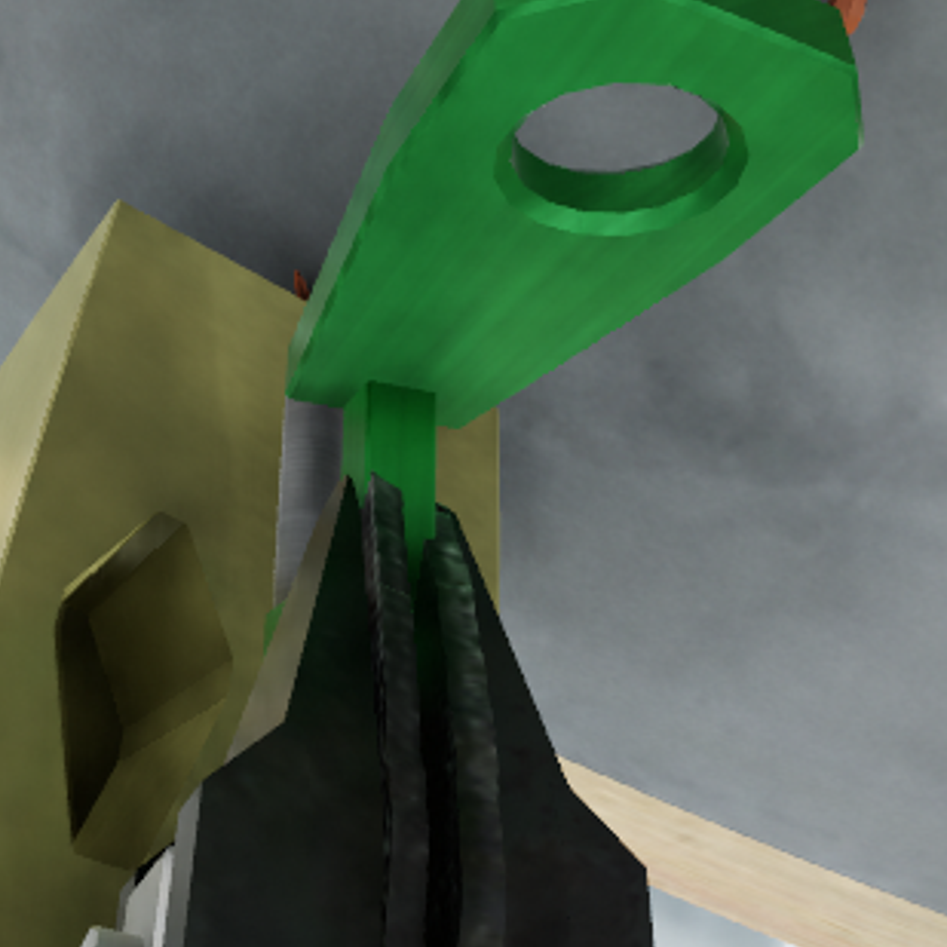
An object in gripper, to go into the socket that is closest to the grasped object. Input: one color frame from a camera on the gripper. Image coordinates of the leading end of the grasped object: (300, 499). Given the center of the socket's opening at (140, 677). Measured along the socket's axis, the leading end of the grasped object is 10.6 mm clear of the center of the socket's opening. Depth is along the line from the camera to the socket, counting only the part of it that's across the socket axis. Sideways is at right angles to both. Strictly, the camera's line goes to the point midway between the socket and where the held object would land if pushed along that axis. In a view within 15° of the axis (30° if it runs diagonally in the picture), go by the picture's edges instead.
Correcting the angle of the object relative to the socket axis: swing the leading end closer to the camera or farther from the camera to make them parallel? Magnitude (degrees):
closer, 19 degrees

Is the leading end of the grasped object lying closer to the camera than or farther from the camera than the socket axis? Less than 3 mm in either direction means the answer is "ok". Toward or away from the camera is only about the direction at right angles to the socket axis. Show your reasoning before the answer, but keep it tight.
Leading end at (300, 499), socket at (140, 677)
Gap along the axis ≈ 10.6 mm
Pushed straight in, it lands at (246, 543)
Its miss has a component of 165.8 px farther from the camera
Scale that way ≈ 7.92 px/mm
Offset = 165.8 / 7.92 = 20.9 mm
=> farther

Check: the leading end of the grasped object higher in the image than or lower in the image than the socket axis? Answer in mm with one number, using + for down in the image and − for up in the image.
-4.2
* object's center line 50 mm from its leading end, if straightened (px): (674, 193)
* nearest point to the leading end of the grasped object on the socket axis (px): (193, 639)
